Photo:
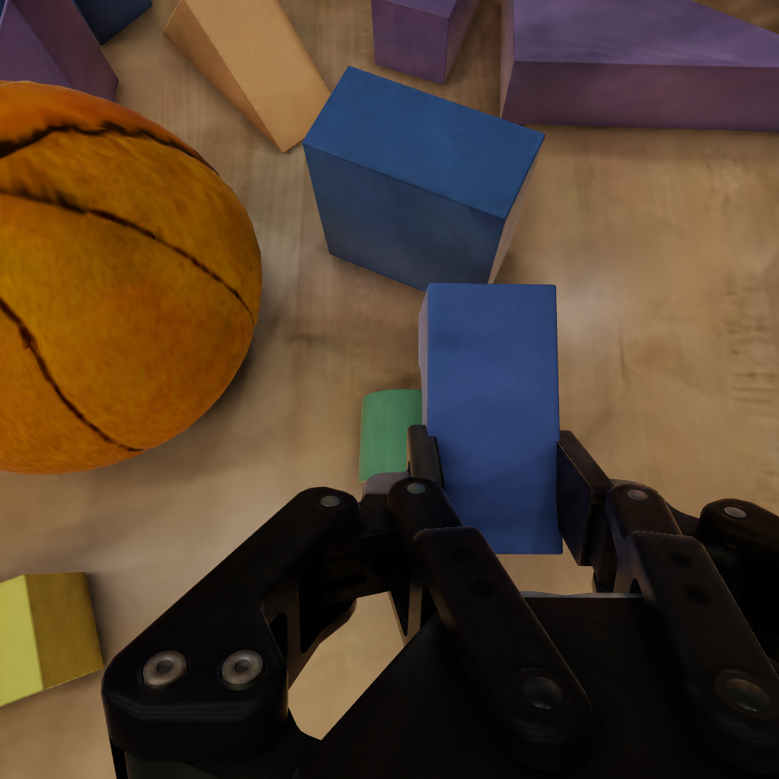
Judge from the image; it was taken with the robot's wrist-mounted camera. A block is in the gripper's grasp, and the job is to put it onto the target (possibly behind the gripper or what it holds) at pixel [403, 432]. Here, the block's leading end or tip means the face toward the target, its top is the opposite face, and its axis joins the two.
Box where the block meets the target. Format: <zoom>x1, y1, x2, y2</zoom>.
<zoom>230, 250, 600, 620</zoom>
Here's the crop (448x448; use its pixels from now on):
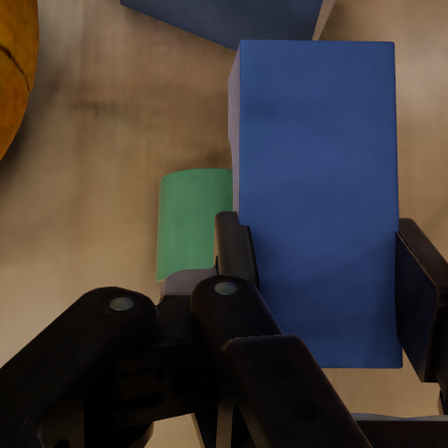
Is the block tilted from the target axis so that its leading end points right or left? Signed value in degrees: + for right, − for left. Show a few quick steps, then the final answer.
Leading end at [292, 208]
30 mm back along its center line: [313, 202]
If it were straight, that would be at [305, 179]
The difference has a component of 7.1 px right
At about 4.18 px/mm, that's 7.1 / 4.18 = 1.7 mm
Its top leans asin(1.7 / 30) = 3° that way, so its leading end points left
Answer: -3
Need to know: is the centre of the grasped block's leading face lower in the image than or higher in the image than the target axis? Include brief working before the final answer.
Leading end at [292, 208], target at [209, 220]
Gap along the axis ≈ 25.3 mm
Pushed straight on, it lands at [283, 226]
Its miss has a component of 6.6 px toward the bottom of the picture
Scale that way ≈ 3.08 px/mm
Offset = 6.6 / 3.08 = 2.1 mm
Answer: Lower
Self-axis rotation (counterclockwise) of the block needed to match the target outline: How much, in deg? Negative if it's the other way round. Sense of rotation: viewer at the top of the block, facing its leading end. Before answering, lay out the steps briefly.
Across its leading end, its midline runs from [290, 78] to [293, 343]
Matched to the target, that would run from [291, 78] to [292, 343]
So it's rolled about 0°
Answer: 0
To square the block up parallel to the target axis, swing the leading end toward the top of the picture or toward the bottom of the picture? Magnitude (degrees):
11° down
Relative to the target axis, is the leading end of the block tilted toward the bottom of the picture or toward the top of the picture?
Up
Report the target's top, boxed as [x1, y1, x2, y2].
[190, 167, 228, 275]
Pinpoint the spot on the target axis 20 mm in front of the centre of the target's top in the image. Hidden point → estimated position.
[209, 205]
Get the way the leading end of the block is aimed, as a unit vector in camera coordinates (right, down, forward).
[-0.03, 0.11, 0.99]
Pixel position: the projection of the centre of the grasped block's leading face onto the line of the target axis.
[209, 201]
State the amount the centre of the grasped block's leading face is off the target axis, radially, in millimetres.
23.5
